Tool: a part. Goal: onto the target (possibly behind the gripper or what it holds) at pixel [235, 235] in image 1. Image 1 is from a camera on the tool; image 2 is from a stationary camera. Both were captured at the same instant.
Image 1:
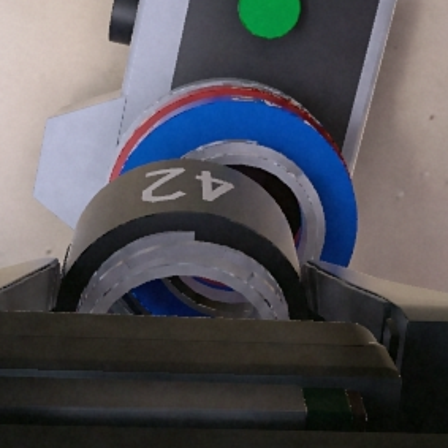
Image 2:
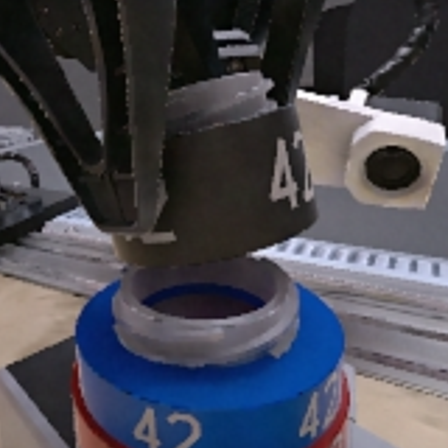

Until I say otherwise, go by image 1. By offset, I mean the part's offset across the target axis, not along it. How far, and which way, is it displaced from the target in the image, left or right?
12 mm left

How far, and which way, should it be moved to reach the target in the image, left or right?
12 mm right

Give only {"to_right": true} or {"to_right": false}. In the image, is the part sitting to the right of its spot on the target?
{"to_right": false}

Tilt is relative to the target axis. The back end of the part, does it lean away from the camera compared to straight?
Yes

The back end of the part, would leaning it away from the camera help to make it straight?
No

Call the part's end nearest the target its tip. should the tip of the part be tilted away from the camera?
yes

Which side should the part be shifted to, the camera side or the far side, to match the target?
The camera side, 3 mm.
